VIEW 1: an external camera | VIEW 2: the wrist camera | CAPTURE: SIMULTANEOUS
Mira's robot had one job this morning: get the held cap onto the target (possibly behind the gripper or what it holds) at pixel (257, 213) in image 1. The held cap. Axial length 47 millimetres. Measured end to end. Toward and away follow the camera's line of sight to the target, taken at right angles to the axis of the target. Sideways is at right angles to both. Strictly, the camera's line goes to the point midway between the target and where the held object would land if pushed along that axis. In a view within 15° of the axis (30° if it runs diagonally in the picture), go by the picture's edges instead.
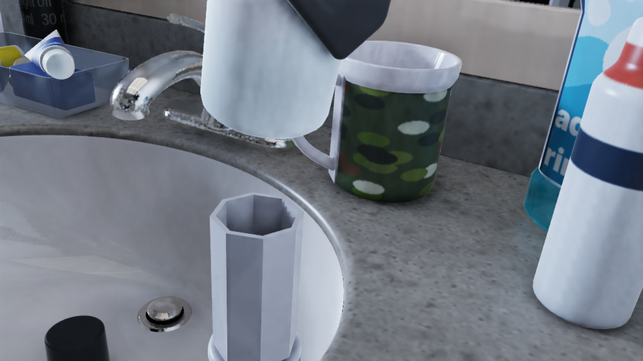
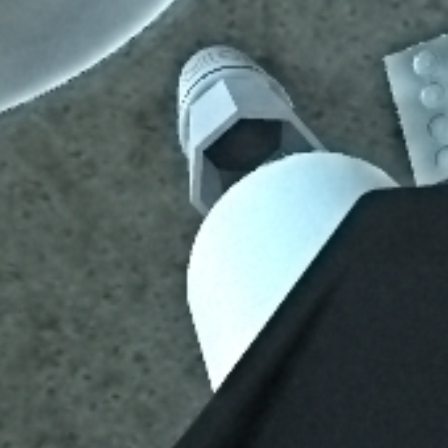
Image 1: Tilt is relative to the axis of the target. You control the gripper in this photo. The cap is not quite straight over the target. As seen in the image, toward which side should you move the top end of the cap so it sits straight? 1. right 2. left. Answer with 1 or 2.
2

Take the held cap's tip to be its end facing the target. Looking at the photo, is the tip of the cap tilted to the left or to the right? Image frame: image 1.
To the left.

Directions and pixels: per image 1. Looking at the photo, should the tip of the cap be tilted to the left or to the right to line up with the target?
To the right.

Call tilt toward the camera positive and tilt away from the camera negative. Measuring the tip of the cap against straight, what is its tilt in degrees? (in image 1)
-10°

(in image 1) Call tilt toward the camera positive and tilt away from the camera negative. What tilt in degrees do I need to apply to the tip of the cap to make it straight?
+10°

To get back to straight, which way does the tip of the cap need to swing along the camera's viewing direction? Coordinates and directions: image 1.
Toward the camera

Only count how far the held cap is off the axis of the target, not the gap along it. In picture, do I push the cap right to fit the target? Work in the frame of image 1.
No

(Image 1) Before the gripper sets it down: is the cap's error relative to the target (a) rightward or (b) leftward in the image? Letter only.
a

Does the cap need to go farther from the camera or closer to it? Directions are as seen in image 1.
Farther from the camera, by 2 mm.

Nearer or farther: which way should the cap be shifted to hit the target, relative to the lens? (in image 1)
Farther

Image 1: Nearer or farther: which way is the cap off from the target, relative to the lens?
Nearer
